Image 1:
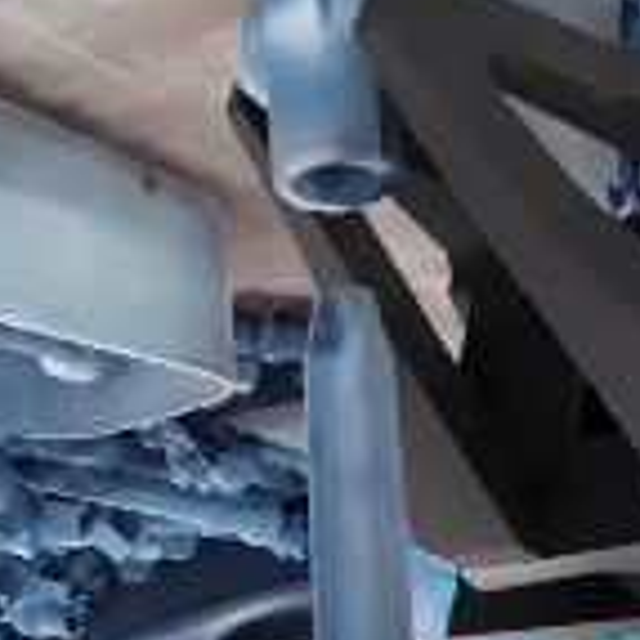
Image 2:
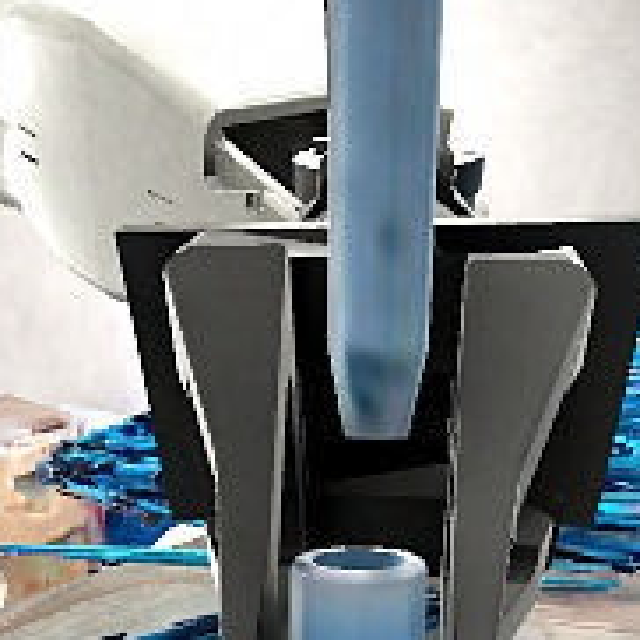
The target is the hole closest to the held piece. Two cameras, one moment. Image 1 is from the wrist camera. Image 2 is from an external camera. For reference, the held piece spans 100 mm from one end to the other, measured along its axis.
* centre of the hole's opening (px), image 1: (336,184)
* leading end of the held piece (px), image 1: (343,295)
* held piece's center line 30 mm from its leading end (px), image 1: (359,553)
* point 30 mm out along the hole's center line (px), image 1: (352,430)
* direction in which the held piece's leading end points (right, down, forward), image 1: [-0.05, -0.96, 0.29]
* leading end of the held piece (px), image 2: (376,436)
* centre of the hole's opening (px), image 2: (358,559)
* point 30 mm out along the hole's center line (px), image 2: (361,263)
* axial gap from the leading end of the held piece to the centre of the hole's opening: 13 mm
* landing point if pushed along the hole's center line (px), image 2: (374,556)
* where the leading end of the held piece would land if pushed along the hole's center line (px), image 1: (337,193)

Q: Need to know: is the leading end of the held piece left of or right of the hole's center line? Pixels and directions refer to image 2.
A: right

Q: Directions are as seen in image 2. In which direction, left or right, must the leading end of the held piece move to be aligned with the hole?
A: left

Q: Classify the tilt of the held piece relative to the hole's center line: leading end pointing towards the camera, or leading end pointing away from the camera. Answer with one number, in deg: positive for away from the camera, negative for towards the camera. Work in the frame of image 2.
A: 0
